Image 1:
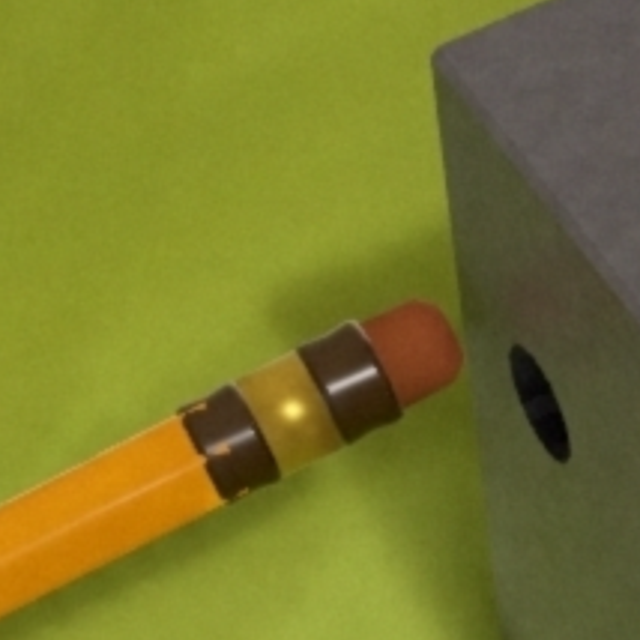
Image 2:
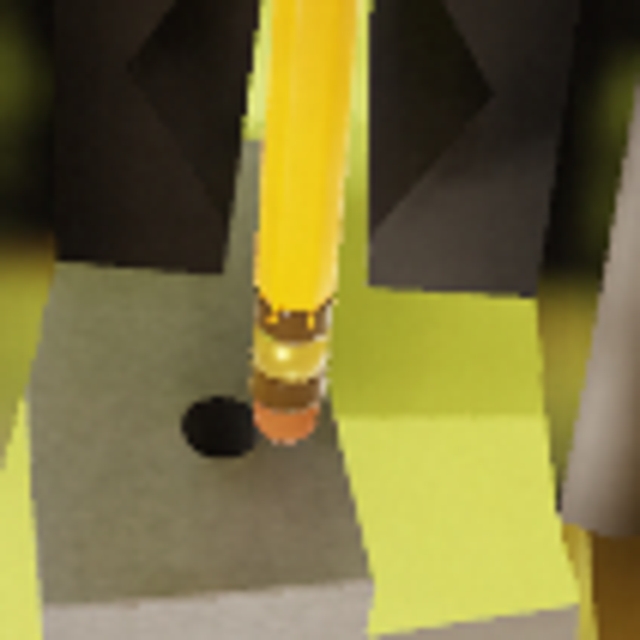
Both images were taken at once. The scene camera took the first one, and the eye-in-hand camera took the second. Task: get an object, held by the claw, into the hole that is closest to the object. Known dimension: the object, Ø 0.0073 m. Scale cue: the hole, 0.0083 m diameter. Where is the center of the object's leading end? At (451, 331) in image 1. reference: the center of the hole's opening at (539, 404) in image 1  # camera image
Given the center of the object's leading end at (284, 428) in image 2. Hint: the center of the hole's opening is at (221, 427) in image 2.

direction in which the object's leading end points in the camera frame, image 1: [0.89, -0.45, -0.12]
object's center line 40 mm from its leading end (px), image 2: (310, 85)
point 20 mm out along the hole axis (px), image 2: (229, 289)
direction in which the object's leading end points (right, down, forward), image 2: [-0.06, 0.90, 0.44]
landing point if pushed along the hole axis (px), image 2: (282, 447)
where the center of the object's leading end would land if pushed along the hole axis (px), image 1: (495, 312)
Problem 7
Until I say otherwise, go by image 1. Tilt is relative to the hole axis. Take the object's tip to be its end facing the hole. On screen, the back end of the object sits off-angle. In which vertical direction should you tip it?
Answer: Up
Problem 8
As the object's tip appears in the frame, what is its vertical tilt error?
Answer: Tip tilted up
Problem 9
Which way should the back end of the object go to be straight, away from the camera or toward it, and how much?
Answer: Toward the camera, 6 degrees.
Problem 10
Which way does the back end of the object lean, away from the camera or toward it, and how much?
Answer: Away from the camera, 6 degrees.
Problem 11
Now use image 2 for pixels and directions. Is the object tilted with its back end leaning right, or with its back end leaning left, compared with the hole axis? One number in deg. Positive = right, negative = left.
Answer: -1
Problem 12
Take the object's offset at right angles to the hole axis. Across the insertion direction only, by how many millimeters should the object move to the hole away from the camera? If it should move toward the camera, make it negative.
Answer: +2.1 mm
